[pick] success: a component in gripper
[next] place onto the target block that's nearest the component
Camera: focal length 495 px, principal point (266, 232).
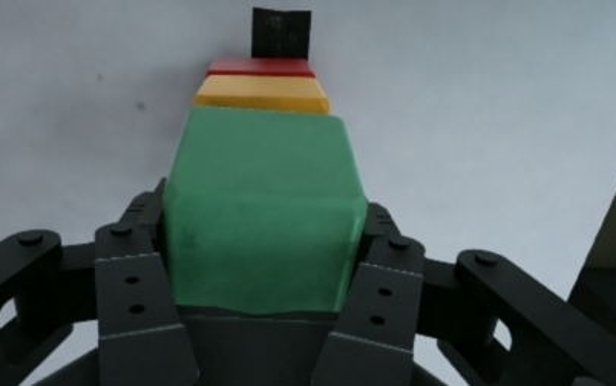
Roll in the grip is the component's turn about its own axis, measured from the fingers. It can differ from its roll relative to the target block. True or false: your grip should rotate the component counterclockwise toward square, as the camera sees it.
True
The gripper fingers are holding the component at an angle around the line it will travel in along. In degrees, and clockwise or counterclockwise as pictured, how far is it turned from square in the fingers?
2 degrees, clockwise
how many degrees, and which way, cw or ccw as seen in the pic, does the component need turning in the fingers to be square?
2° ccw
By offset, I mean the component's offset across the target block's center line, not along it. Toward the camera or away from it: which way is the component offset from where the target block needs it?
Toward
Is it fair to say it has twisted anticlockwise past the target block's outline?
No
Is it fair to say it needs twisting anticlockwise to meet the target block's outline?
Yes
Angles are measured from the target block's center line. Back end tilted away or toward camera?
away
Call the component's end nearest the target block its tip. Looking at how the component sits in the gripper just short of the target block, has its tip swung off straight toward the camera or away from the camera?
Its tip has swung 12° toward the camera.
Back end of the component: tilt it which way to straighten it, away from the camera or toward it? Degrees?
Toward the camera, 12°
